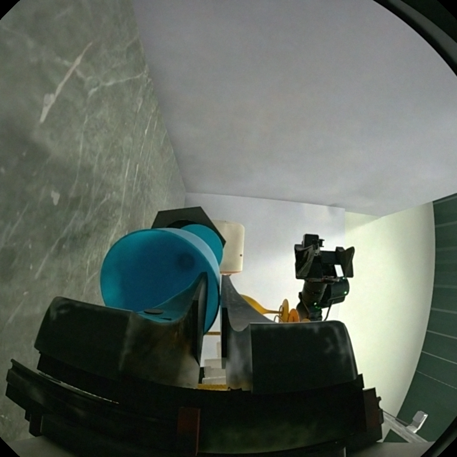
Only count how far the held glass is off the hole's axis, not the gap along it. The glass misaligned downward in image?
Yes

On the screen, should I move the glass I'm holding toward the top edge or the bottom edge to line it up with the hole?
top

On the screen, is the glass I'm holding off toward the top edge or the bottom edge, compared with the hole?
bottom

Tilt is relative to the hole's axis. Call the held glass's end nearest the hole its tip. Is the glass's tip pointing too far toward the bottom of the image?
No

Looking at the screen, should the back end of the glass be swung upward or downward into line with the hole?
upward

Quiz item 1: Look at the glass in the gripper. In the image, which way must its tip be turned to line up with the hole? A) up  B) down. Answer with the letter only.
B

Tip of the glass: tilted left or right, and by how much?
Right by 5°

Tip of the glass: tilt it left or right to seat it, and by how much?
Left by 5°

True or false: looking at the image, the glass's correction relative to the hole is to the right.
False

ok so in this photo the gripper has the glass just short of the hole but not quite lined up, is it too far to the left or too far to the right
too far to the right

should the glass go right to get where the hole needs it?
no
